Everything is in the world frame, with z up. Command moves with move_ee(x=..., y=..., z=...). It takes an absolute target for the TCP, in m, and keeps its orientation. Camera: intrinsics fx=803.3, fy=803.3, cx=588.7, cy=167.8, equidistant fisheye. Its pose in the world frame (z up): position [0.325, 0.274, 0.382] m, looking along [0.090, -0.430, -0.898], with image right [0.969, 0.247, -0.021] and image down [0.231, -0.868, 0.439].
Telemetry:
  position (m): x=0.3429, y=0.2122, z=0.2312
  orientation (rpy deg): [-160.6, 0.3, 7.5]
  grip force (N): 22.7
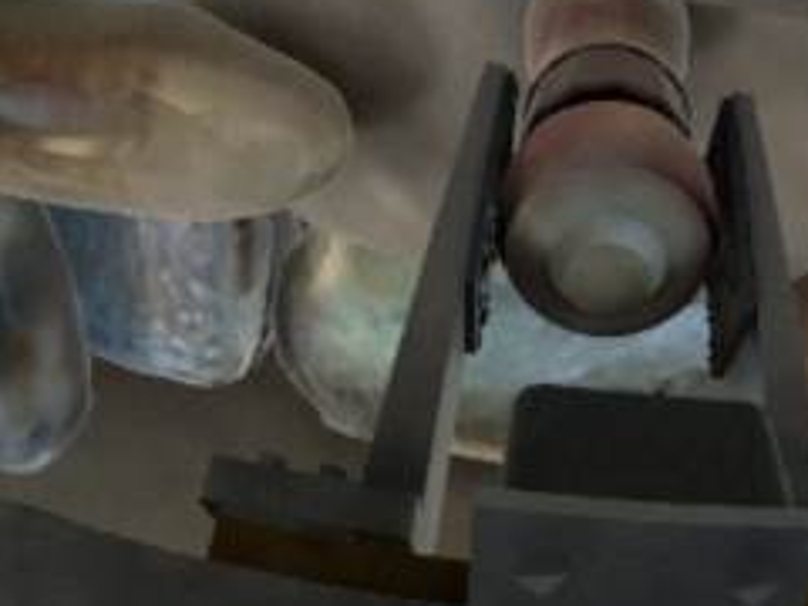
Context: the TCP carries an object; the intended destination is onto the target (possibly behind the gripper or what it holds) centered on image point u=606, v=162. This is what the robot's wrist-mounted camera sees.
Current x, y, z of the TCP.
x=0.3429, y=0.2122, z=0.2312

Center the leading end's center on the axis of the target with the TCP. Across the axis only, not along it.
move_ee(x=0.3414, y=0.2172, z=0.2312)

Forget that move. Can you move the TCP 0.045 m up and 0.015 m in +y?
move_ee(x=0.3429, y=0.2272, z=0.2762)
